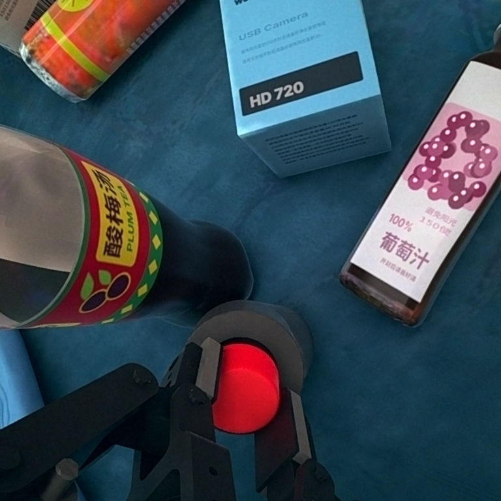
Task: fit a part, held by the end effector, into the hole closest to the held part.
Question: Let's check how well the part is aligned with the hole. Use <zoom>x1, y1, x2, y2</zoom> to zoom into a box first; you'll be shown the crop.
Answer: <zoom>180, 290, 340, 450</zoom>
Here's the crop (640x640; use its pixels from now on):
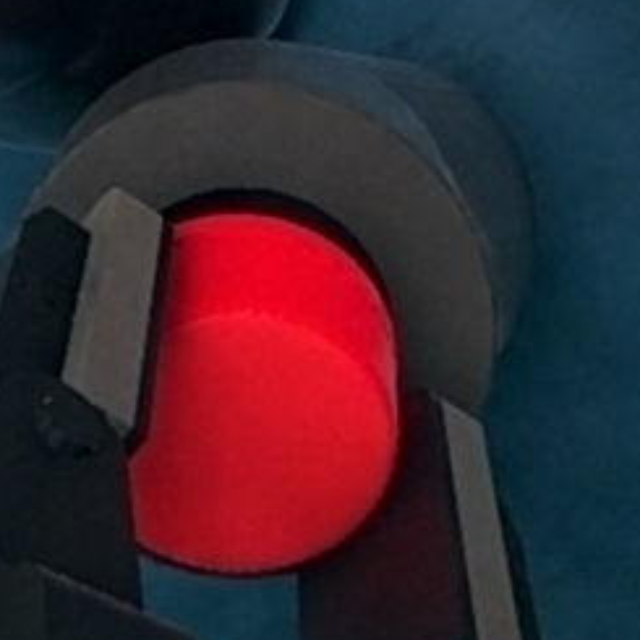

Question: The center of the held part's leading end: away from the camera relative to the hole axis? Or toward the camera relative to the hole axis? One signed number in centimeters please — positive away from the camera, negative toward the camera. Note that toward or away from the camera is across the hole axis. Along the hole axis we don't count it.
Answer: -0.17

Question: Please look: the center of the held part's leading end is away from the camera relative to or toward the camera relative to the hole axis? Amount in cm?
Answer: toward, 0.17 cm

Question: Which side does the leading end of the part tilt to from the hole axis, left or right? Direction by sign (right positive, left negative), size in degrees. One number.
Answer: 0

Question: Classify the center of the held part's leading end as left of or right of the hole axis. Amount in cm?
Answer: left, 0.04 cm

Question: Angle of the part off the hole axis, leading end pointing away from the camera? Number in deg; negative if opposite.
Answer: -16

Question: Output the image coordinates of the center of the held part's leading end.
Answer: [241, 348]

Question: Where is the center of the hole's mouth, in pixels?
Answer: [245, 333]

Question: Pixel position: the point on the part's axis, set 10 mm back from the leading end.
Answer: [237, 406]

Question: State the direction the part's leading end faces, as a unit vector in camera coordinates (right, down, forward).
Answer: [0.02, -0.31, 0.95]

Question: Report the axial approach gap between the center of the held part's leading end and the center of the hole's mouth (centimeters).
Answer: 1.09 cm

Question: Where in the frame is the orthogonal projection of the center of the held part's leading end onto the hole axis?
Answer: [244, 364]

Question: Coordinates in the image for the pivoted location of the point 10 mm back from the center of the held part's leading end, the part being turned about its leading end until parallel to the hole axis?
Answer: [239, 379]

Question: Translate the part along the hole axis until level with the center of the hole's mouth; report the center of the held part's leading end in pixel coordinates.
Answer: [242, 317]
